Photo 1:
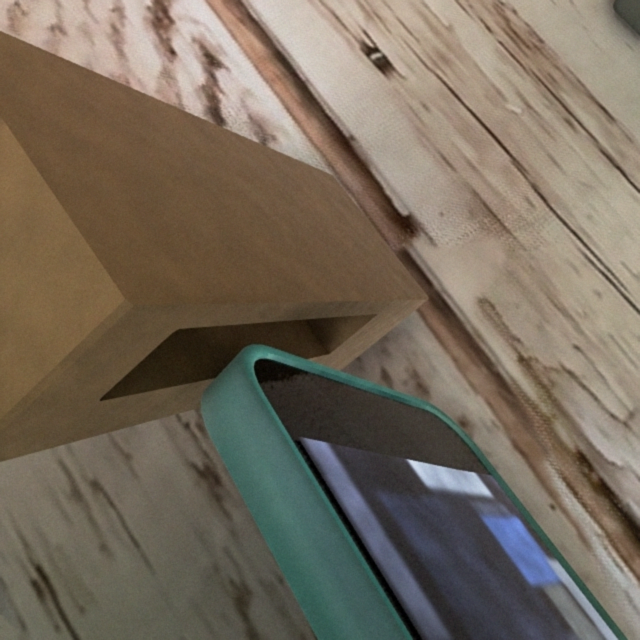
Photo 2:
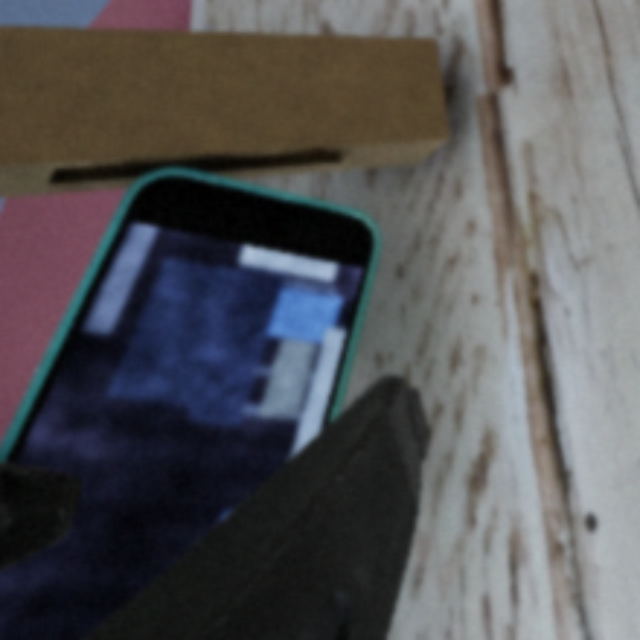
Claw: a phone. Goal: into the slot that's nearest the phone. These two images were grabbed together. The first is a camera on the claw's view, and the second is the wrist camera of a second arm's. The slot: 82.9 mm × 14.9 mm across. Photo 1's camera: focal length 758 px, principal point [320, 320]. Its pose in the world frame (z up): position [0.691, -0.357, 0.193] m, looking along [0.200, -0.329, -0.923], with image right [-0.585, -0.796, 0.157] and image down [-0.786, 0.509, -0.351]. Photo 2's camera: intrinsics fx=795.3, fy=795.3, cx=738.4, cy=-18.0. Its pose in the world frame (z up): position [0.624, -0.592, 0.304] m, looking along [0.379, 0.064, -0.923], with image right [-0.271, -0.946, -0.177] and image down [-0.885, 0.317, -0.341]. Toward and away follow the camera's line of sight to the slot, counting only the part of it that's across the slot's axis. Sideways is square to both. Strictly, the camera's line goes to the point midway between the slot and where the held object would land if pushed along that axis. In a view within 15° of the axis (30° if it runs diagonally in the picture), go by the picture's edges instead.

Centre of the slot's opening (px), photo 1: [276, 346]
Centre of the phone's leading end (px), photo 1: [338, 392]
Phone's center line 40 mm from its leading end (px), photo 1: [462, 575]
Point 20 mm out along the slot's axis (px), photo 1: [345, 441]
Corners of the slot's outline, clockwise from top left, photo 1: [95, 403], [176, 329], [378, 313], [328, 354]
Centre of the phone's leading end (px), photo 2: [271, 194]
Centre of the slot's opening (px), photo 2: [216, 165]
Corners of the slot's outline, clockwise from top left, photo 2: [54, 168], [355, 149], [341, 162], [48, 184]
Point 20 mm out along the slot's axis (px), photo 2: [217, 225]
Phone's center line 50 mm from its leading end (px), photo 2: [215, 348]
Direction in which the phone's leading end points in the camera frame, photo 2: [-0.05, -0.75, 0.66]
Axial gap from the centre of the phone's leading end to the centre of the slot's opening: 11.0 mm
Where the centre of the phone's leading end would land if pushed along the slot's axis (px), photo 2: [269, 163]
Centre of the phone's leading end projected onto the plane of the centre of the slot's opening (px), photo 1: [304, 346]

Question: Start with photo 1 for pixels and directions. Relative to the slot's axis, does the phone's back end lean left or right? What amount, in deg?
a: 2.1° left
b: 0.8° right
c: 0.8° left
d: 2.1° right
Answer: a

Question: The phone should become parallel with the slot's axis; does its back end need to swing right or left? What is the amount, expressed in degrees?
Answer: Right, 2.1°

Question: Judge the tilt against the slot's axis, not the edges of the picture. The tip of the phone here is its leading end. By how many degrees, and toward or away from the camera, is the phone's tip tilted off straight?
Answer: 22.1 degrees, away from the camera.

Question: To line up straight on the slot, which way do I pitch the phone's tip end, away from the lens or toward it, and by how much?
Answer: Toward the lens, 22.1°

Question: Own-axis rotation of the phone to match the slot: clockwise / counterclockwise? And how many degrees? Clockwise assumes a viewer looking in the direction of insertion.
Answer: Clockwise, 0.6°

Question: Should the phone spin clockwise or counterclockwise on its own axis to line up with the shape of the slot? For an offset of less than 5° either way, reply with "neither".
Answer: neither

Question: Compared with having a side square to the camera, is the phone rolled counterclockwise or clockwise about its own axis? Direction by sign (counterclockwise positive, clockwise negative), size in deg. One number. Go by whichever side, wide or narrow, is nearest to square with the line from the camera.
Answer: 21.2

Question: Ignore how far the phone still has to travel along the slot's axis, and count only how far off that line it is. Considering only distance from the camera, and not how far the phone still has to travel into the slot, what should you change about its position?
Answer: Move it closer to the camera

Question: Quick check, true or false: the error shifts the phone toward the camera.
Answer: False

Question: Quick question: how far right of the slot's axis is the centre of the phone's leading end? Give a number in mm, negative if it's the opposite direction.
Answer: 4.0
